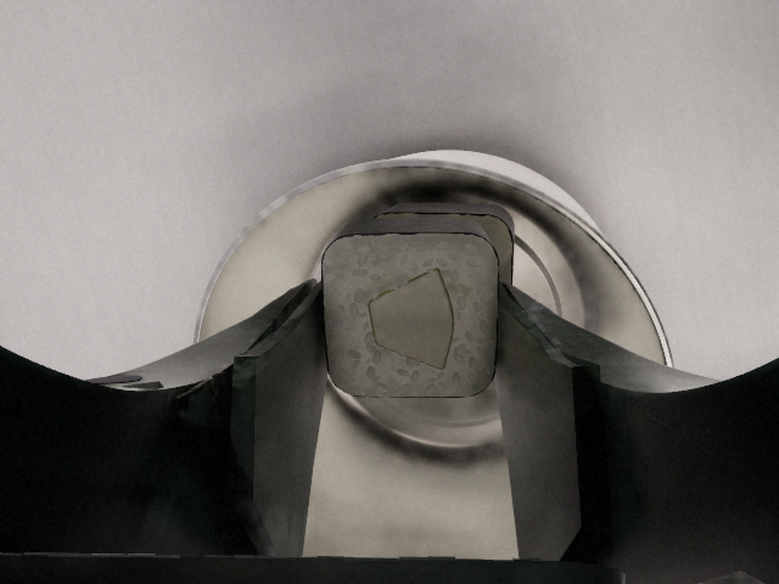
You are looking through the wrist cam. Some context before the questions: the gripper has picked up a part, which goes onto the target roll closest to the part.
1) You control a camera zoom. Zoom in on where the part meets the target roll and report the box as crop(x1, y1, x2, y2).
crop(260, 90, 570, 400)
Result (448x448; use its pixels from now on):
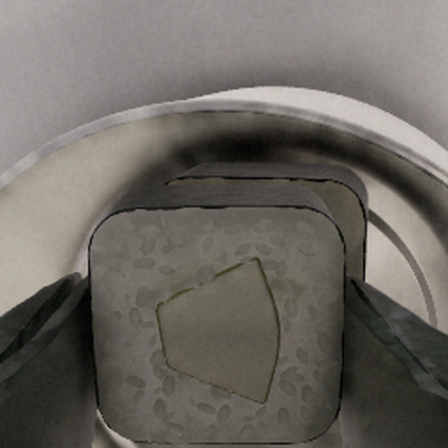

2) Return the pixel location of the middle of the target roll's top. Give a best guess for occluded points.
[252, 285]

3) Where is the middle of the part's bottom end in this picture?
[219, 290]

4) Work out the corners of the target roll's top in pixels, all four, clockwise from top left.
[145, 175], [368, 179], [358, 394], [151, 378]

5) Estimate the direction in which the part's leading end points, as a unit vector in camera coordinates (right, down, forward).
[0.06, -0.29, 0.96]

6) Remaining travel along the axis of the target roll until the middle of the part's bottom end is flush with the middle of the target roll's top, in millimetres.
6.4 mm

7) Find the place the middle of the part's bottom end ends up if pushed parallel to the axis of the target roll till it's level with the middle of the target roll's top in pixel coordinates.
[225, 282]

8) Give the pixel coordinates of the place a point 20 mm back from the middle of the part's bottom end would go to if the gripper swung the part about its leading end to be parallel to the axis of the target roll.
[196, 322]

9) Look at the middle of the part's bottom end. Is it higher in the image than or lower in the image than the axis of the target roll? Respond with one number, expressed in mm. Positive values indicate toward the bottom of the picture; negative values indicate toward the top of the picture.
-0.4

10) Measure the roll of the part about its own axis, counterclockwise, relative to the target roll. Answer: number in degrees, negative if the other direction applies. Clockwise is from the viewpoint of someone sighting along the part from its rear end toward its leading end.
1

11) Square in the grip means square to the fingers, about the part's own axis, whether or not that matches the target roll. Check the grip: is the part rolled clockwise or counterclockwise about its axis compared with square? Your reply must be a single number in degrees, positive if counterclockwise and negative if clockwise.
0

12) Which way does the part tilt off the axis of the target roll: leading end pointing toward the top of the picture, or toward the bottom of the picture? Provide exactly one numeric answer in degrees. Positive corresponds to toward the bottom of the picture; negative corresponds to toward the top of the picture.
-1

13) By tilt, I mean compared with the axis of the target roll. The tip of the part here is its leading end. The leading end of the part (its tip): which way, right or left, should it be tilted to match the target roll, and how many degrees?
Right, 10°

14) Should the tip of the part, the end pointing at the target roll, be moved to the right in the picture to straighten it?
Yes

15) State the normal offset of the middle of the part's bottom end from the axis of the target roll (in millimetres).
5.4 mm
